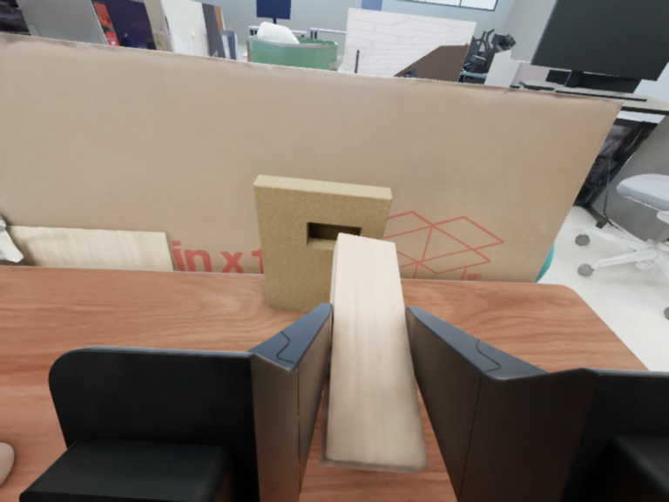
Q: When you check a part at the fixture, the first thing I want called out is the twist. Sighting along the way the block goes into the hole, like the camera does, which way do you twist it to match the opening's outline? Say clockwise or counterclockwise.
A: counterclockwise
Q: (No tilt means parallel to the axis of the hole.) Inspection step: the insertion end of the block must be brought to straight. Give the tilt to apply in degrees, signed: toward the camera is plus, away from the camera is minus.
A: -6°
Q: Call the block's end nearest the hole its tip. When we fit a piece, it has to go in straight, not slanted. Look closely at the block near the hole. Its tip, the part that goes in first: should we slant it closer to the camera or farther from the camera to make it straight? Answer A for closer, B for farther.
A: B
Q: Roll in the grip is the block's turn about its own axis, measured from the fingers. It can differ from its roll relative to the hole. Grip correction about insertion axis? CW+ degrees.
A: -12°
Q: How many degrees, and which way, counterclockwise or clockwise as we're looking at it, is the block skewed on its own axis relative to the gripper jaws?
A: 12 degrees clockwise
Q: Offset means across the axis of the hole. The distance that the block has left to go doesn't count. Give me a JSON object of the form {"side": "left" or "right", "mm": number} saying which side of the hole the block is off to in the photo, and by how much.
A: {"side": "right", "mm": 17.3}
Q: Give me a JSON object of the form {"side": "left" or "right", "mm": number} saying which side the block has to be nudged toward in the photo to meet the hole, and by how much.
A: {"side": "left", "mm": 17.3}
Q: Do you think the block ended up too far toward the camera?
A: Yes
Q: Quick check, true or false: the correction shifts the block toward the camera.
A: False
